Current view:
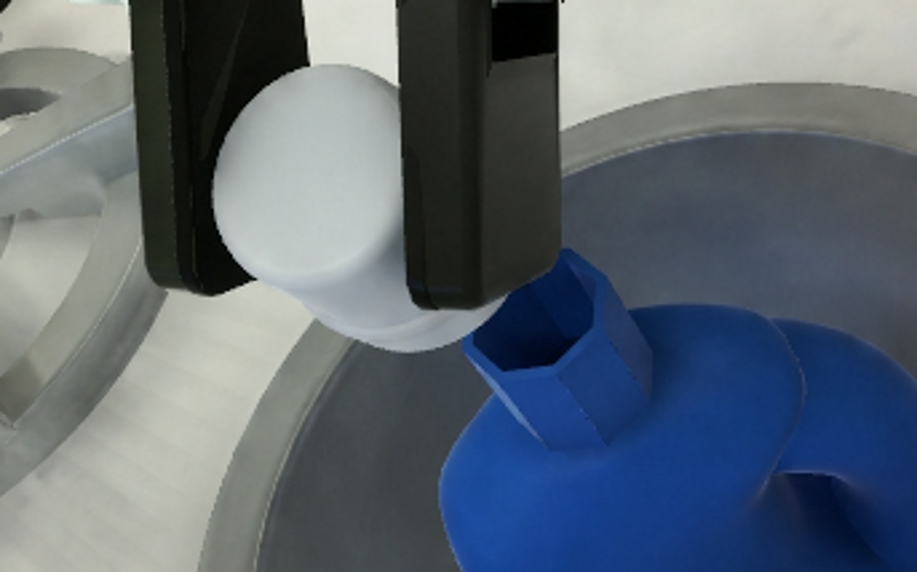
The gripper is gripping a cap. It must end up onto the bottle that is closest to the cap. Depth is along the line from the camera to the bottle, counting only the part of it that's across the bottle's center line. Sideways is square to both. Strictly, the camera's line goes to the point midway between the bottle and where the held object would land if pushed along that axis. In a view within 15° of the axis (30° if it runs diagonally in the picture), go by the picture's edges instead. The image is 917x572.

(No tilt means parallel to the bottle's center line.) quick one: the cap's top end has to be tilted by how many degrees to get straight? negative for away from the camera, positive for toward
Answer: -19°
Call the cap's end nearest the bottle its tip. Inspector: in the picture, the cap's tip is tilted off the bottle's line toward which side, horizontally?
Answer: Right
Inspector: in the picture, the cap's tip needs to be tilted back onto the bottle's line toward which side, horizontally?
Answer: Left
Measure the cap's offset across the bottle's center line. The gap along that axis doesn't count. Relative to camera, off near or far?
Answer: Near
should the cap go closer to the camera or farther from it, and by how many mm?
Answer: farther from the camera, 7.6 mm
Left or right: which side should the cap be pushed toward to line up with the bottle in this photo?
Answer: right
